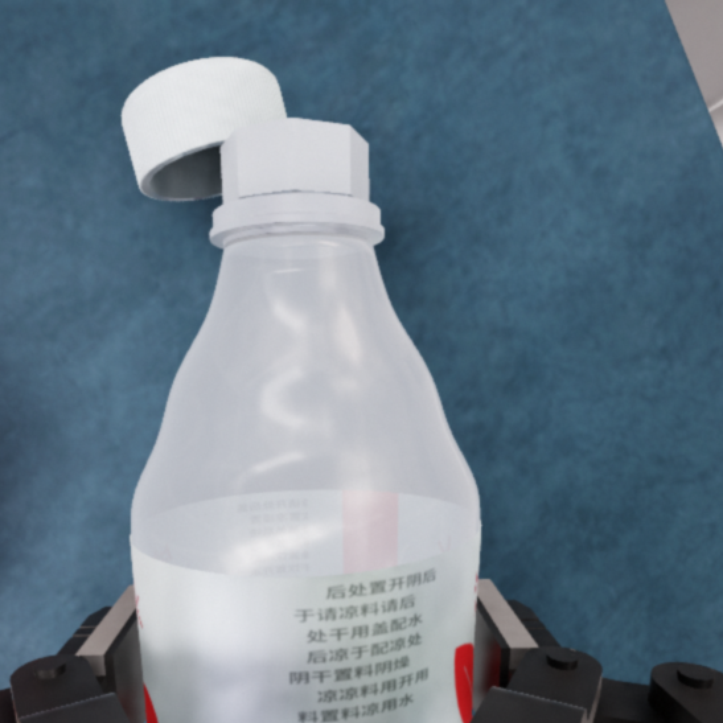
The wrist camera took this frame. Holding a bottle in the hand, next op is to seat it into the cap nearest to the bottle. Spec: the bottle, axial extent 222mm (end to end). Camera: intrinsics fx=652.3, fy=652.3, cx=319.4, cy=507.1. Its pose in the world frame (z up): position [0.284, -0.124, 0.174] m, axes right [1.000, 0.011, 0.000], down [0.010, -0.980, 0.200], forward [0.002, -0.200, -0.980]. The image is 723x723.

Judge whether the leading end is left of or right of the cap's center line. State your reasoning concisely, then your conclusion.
Leading end at (294, 145), cap at (218, 172)
Gap along the axis ≈ 3.0 mm
Pushed straight in, it lands at (290, 127)
Its miss has a component of 80.5 px right
Scale that way ≈ 5.3 px/mm
Offset = 80.5 / 5.3 = 15.2 mm
Answer: Right
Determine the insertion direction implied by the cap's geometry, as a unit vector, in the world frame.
[-0.25, 0.97, 0.00]
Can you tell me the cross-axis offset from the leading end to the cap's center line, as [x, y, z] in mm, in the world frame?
[-14.9, -3.9, -13.1]
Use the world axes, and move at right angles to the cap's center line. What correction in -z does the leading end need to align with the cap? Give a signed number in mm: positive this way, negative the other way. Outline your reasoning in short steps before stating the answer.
Move right ≈ -15.2 mm, along [0.97, 0.25, -0.02]
Move away from the camera ≈ 13.4 mm, along [-0.02, 0.00, -1.00]
z: -15.2 × -0.02 + 13.4 × -1.0 = -13.1 mm
Answer: 13.1
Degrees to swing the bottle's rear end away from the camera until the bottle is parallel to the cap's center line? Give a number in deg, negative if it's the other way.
-1
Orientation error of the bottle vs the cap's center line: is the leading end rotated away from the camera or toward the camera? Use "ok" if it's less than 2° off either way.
ok
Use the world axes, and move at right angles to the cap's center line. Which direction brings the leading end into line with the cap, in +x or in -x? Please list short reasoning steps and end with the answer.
Move right ≈ -15.2 mm, along [0.97, 0.25, -0.02]
Move away from the camera ≈ 13.4 mm, along [-0.02, 0.00, -1.00]
x: -15.2 × 0.97 + 13.4 × -0.02 = -15.0 mm
Answer: -x
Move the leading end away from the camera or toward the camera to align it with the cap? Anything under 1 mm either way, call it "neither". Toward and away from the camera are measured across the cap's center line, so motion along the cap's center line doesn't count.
Away
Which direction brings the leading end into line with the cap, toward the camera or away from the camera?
Away
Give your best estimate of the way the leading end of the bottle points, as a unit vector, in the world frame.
[-0.03, 1.00, 0.01]
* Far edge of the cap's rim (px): (226, 191)
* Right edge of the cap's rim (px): (286, 153)
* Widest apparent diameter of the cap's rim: 140 px
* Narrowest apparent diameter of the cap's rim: 46 px
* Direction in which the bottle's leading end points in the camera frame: [-0.02, -0.98, -0.21]
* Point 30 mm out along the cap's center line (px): (257, 323)
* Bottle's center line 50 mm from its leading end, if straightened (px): (359, 417)
